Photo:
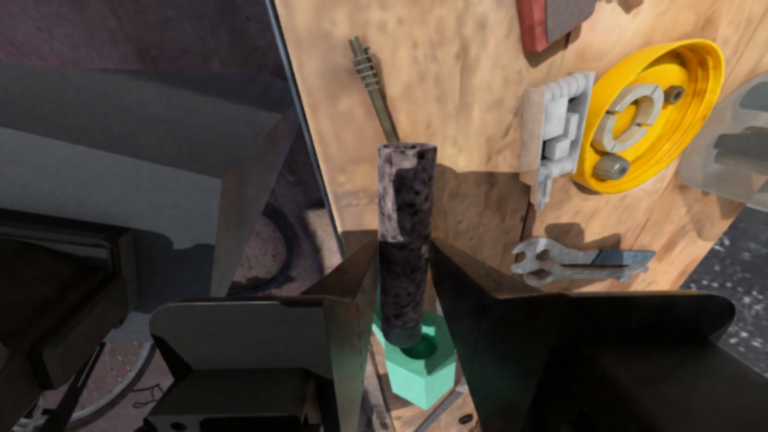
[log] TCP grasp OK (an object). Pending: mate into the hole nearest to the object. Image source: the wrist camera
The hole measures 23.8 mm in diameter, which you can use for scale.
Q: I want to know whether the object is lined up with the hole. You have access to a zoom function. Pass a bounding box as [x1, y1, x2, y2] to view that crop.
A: [300, 170, 540, 410]
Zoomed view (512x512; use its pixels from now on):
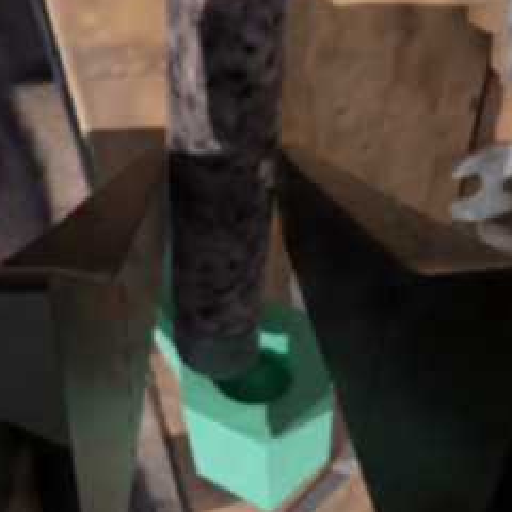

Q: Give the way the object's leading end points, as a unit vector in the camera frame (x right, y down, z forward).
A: [0.01, 0.91, 0.41]

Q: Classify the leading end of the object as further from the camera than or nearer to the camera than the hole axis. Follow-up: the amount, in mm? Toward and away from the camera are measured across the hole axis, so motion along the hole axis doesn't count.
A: further, 3 mm

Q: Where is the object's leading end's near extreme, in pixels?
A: (220, 382)

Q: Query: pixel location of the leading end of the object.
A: (216, 342)

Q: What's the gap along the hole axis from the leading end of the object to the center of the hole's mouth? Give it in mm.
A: 2 mm

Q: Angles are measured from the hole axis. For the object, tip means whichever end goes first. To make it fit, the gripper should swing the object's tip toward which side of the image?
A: Right

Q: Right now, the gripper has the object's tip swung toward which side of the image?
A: Left

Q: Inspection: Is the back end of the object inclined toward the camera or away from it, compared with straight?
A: The back end is inclined 8.4° away from the camera.

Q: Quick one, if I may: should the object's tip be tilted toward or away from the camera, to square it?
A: Away

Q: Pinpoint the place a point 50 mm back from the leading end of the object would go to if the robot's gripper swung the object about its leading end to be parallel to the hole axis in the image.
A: (196, 204)

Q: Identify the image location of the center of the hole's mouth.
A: (250, 356)
